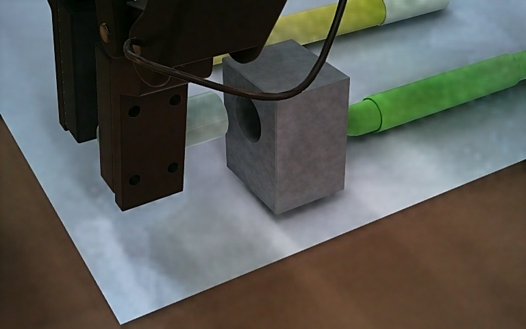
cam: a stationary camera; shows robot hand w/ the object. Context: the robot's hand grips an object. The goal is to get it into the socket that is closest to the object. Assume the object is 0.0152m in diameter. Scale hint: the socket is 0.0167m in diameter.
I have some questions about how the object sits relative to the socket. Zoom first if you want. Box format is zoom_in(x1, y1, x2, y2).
zoom_in(140, 20, 280, 160)
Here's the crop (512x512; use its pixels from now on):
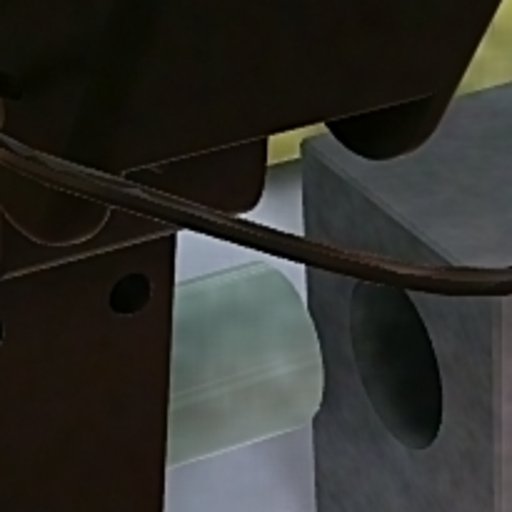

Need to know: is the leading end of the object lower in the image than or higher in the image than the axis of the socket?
Higher

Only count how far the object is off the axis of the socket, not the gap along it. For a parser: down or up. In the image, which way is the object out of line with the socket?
up

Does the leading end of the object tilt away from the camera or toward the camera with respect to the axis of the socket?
Away

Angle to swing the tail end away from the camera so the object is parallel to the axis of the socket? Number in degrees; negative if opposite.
4
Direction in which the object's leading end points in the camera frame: [0.83, -0.29, 0.48]
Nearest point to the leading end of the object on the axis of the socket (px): [295, 391]
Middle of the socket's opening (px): [395, 360]
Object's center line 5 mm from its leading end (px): [231, 358]
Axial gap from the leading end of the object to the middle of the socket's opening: 10.2 mm
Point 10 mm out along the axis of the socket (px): [297, 391]

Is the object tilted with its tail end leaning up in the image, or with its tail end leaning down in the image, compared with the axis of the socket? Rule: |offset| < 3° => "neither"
neither
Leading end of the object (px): [279, 343]
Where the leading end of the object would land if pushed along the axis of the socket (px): [379, 313]

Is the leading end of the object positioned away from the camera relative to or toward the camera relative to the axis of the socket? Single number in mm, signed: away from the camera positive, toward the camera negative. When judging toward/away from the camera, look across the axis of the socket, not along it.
0.1
